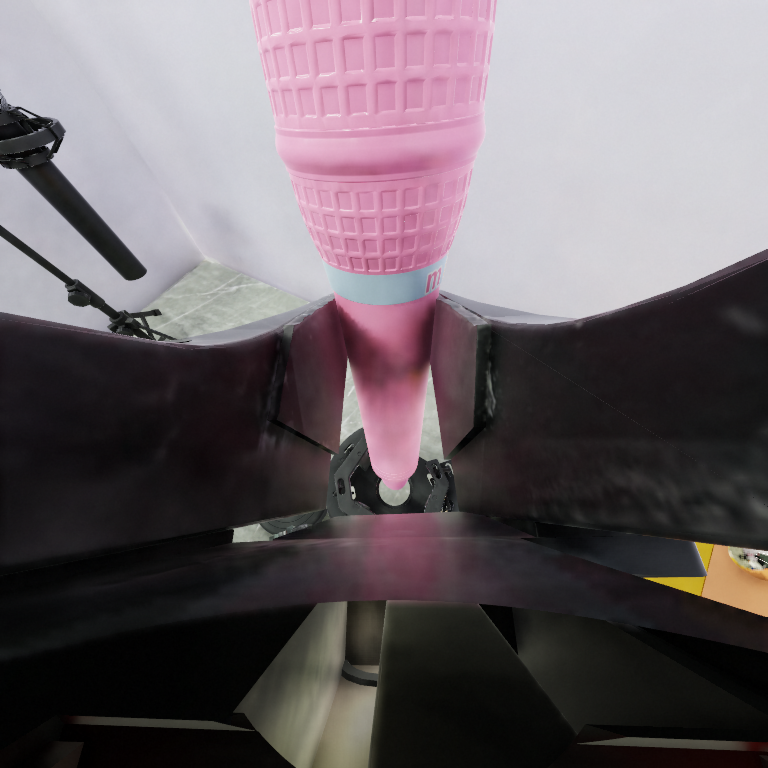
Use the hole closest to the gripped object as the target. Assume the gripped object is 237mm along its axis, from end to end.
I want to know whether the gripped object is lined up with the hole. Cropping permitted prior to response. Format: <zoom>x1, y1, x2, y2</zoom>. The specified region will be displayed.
<zoom>340, 420, 450, 530</zoom>
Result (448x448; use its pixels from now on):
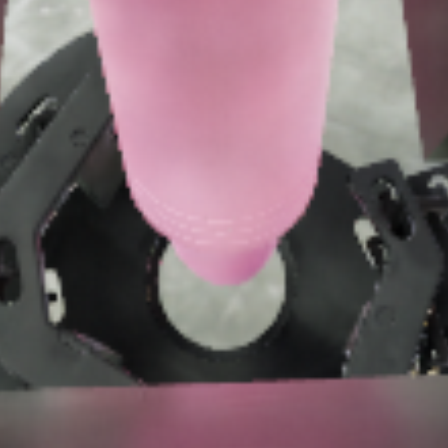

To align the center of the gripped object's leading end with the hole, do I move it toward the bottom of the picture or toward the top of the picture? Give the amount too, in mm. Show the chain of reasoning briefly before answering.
Bottom at (225, 245), hole at (219, 278)
Gap along the axis ≈ 28.7 mm
Pushed straight in, it lands at (227, 265)
Its miss has a component of 13.7 px toward the top of the picture
Scale that way ≈ 4.96 px/mm
Offset = 13.7 / 4.96 = 2.8 mm
=> 2.8 mm down

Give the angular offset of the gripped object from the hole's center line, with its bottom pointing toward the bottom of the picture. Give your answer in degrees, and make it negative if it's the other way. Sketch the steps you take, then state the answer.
Bottom at (225, 245)
50 mm back along its center line: (219, 120)
If it were straight, that would be at (220, 196)
The difference has a component of 78.3 px toward the top of the picture
At about 6.58 px/mm, that's 78.3 / 6.58 = 11.9 mm
Its top leans asin(11.9 / 50) = 14° that way, so its bottom points toward the bottom of the picture
=> 14

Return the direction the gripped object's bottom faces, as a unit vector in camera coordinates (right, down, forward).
[0.05, 0.66, 0.75]

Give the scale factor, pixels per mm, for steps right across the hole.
4.7
